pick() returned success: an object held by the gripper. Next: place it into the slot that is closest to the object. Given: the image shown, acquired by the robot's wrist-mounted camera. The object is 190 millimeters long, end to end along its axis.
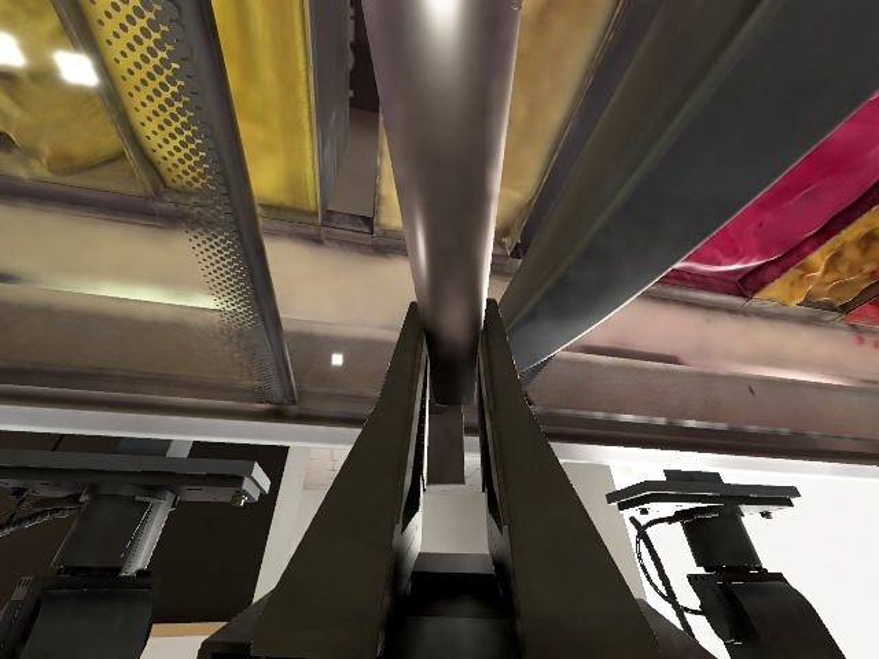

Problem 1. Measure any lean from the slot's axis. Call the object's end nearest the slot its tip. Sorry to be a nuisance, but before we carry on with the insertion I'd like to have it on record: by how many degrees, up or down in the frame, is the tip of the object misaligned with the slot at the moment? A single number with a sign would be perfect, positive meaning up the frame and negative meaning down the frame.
-8°
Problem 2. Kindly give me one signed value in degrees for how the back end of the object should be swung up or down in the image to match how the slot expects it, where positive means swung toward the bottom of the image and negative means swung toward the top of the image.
+8°
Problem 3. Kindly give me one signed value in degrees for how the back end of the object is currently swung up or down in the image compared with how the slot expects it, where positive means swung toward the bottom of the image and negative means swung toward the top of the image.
-8°
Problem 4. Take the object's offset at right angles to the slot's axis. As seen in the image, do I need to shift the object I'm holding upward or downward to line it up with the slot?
downward
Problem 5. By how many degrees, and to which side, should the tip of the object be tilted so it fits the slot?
14° to the left
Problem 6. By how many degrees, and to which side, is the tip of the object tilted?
14° to the right
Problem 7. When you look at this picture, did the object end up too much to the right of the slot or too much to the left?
right
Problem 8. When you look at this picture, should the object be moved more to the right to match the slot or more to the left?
left
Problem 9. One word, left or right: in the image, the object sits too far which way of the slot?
right
